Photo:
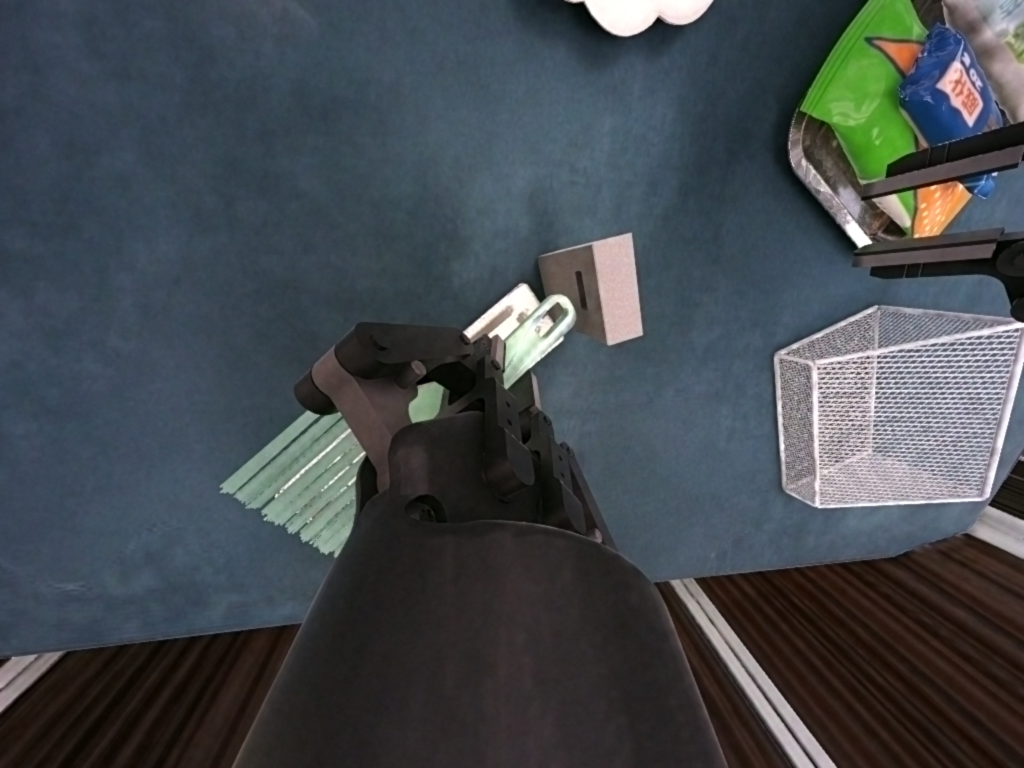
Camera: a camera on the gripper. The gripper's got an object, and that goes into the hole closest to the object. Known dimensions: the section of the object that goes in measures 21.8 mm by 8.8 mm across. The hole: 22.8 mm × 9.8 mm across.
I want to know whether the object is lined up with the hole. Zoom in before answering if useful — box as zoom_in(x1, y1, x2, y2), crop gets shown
zoom_in(480, 220, 640, 380)
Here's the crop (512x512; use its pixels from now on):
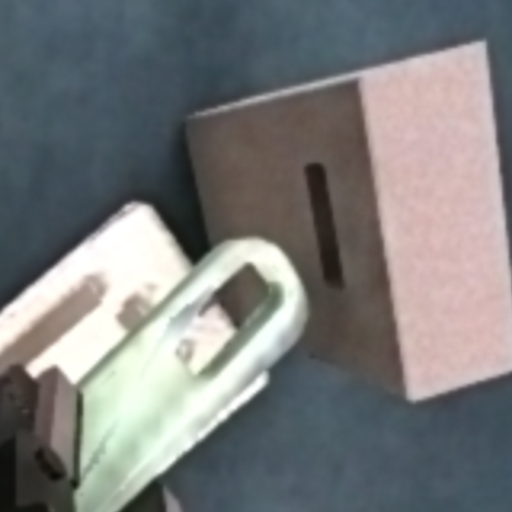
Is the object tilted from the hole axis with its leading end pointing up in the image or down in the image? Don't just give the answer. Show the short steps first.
Leading end at (284, 265)
30 mm back along its center line: (166, 377)
If it were straight, that would be at (128, 311)
The difference has a component of 73.4 px down in the image
At about 5.6 px/mm, that's 73.4 / 5.6 = 13.1 mm
Its back end leans asin(13.1 / 30) = 26° that way, so its leading end points up in the image
Answer: Up
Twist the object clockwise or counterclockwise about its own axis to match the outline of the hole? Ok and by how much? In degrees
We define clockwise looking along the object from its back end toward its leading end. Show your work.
Across its leading end, its midline runs from (262, 235) to (304, 294)
Matched to the hole, that would run from (262, 235) to (304, 294)
So it's rolled about 0°
Answer: 0 deg
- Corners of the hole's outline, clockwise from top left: (303, 164), (323, 163), (345, 291), (325, 286)
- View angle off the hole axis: 69 deg
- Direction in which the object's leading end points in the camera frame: [0.72, -0.69, 0.05]
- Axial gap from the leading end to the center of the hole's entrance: 9.4 mm
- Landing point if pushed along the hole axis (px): (331, 250)
